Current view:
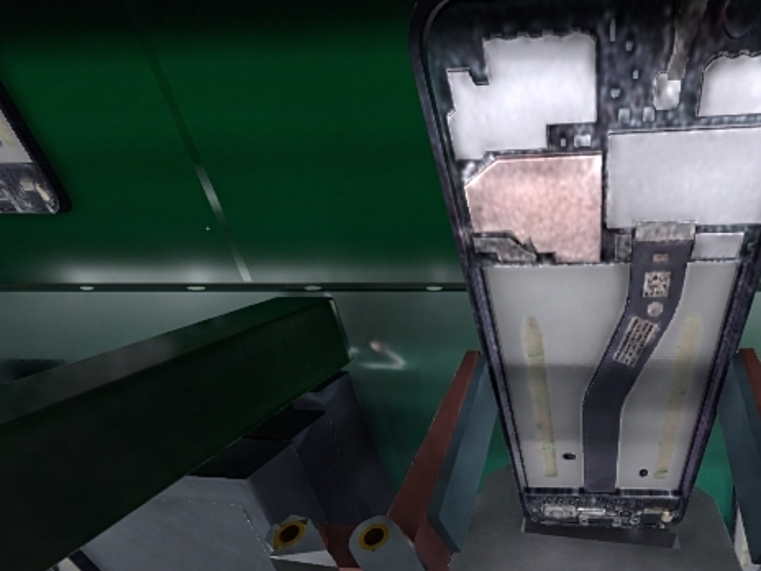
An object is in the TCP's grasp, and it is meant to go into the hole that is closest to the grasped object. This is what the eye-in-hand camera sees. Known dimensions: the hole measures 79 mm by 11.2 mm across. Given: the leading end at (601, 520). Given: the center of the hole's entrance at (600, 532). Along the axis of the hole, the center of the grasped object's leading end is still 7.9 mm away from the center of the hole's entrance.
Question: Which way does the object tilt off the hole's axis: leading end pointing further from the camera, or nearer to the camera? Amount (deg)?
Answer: 16 deg further
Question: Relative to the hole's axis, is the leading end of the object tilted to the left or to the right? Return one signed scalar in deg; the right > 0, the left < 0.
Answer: 4
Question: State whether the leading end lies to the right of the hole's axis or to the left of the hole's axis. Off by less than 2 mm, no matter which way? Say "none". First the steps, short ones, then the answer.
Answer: Leading end at (601, 520), hole at (600, 532)
Gap along the axis ≈ 7.9 mm
Pushed straight in, it lands at (599, 532)
Its miss has a component of 0.7 px to the left
Scale that way ≈ 2.0 px/mm
Offset = 0.7 / 2.0 = 0.4 mm
Answer: none
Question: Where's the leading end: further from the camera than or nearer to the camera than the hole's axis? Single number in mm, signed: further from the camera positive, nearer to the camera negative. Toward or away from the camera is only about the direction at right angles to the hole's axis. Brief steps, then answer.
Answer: Leading end at (601, 520), hole at (600, 532)
Gap along the axis ≈ 7.9 mm
Pushed straight in, it lands at (599, 532)
Its miss has a component of 0.3 px further from the camera
Scale that way ≈ 1.39 px/mm
Offset = 0.3 / 1.39 = 0.2 mm
Answer: 0.2
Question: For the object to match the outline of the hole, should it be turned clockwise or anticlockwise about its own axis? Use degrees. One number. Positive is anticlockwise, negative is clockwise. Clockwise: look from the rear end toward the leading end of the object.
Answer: -1
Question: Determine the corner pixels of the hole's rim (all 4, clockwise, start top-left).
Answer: (524, 517), (677, 533), (680, 549), (520, 532)
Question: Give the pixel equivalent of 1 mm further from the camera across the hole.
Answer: 1.4
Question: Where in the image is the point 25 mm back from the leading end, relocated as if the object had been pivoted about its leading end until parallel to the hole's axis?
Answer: (608, 480)
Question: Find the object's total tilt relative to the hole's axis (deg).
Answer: 17
